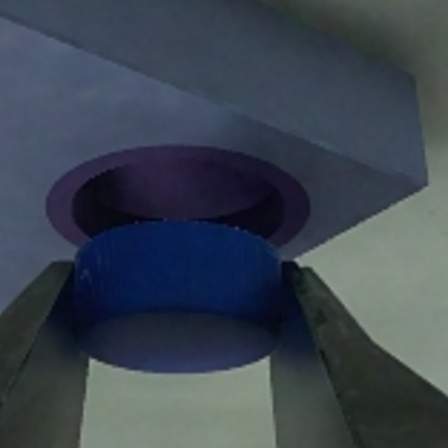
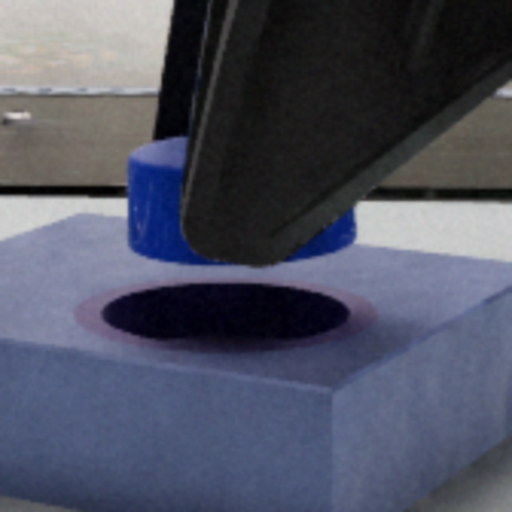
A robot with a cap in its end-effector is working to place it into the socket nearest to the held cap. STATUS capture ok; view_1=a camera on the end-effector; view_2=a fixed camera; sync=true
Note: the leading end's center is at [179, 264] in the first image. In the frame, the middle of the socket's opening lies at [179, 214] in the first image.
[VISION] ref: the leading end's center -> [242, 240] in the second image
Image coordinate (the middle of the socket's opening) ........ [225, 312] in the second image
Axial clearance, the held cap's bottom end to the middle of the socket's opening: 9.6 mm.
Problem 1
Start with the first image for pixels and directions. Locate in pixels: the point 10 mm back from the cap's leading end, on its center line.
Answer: [177, 329]
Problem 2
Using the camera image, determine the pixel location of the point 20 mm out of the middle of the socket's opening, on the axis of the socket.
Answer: [177, 337]
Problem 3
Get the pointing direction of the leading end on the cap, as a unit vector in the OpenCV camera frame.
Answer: [-0.01, -0.87, 0.49]
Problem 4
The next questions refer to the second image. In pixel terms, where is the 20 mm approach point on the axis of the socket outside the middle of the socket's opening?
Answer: [223, 163]
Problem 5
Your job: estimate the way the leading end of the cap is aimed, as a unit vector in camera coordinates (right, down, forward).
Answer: [0.05, 1.00, 0.02]
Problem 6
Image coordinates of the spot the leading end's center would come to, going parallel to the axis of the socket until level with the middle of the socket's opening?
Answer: [243, 311]
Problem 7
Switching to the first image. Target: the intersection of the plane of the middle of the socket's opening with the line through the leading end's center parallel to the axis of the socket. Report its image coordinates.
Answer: [179, 206]
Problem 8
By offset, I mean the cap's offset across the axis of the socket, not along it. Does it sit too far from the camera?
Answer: No.
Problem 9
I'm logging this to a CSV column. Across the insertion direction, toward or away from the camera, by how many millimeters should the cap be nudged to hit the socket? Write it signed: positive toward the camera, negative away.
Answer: -2.4
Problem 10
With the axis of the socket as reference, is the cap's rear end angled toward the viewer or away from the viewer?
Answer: Away
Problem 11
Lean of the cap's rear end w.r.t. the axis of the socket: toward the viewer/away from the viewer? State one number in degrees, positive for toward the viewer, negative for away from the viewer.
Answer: -2
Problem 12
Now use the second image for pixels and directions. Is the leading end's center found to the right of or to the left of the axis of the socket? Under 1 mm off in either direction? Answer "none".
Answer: Right
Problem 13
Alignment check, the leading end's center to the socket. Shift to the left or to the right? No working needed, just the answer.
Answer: Left
